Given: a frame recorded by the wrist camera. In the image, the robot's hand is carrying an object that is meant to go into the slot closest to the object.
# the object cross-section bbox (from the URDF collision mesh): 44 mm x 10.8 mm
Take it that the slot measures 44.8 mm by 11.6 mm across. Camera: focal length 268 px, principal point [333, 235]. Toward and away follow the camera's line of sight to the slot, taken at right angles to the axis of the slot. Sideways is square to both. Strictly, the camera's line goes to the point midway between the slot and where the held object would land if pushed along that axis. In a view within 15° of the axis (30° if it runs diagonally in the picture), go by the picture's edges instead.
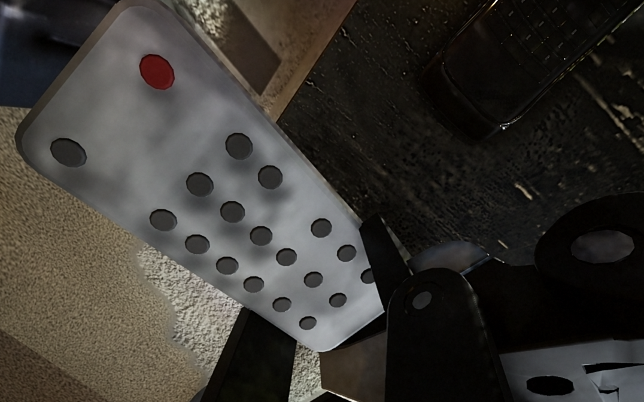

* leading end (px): [365, 315]
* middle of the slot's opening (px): [378, 319]
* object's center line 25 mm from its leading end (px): [321, 278]
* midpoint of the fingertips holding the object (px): [323, 275]
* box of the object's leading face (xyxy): [324, 277, 412, 354]
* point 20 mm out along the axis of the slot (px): [355, 299]
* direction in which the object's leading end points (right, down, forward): [0.62, 0.63, 0.47]
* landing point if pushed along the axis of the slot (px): [389, 336]
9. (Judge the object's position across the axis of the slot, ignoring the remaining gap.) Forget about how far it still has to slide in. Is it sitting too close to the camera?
Yes
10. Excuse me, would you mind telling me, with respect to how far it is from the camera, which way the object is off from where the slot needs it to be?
Too near the camera
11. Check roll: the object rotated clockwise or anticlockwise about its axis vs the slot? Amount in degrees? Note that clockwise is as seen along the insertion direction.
11.1 degrees anticlockwise
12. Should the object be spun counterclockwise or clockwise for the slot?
Clockwise
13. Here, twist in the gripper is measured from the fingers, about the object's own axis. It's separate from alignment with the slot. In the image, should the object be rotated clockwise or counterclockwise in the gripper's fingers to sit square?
clockwise
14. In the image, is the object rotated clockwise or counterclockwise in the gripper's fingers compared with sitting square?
counterclockwise
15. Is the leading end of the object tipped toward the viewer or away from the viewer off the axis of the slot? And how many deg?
8.7 degrees toward
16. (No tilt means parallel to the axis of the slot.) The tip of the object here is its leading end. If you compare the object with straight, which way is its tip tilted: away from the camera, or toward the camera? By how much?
Toward the camera, 8.7 degrees
